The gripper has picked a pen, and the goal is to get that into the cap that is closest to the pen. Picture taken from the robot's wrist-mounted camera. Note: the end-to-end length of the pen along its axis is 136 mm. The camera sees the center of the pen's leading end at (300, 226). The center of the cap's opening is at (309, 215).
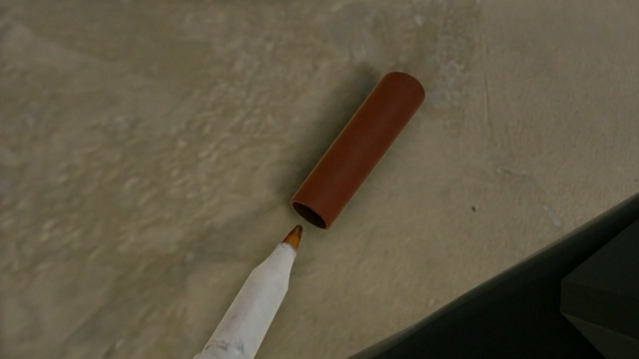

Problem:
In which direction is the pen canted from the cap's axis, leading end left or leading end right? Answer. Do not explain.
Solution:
left
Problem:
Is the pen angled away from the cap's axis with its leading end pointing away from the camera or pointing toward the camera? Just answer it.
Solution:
away
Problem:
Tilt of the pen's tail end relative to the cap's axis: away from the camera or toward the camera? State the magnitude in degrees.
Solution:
toward, 24 degrees
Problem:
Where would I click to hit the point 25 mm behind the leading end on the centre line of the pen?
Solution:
(249, 317)
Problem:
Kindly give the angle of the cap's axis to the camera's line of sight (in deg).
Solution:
74 degrees
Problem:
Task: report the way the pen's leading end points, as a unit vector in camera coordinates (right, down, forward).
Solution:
[0.36, -0.62, 0.70]
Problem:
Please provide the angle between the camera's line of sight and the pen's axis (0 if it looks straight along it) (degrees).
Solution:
51 degrees
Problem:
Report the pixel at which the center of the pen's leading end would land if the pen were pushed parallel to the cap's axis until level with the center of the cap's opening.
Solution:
(310, 213)
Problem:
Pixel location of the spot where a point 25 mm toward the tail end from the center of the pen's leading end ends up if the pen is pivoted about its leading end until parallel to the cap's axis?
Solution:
(228, 321)
